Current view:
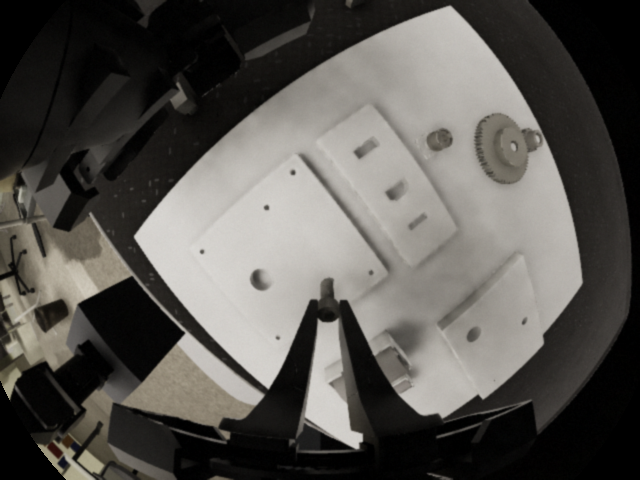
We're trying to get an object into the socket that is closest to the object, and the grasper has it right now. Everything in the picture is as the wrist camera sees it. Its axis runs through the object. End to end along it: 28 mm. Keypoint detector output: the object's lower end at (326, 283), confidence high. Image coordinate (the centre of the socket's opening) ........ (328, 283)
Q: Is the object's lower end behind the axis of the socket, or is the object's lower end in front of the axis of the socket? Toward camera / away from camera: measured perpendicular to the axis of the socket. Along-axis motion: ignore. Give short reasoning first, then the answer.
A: Leading end at (326, 283), socket at (328, 283)
Gap along the axis ≈ 20.1 mm
Pushed straight in, it lands at (325, 274)
Its miss has a component of 9.5 px toward the viewer
Scale that way ≈ 1.3 px/mm
Offset = 9.5 / 1.3 = 7.3 mm
=> In front
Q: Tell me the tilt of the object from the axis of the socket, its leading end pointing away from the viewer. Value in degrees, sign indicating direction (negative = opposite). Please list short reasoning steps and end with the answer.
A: If it were straight, the object would be seen about 21° from end-on
It's seen about 37° from end-on
Its back end leans 37 - 21 = 16° away from the viewer, so its leading end points toward the viewer
=> -16
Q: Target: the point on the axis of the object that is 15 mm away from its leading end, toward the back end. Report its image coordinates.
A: (327, 299)
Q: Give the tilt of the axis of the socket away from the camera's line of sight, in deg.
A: 21
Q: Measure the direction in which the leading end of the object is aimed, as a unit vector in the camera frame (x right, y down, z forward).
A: [-0.01, -0.45, 0.89]
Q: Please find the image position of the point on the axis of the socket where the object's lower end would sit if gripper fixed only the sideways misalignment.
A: (329, 294)
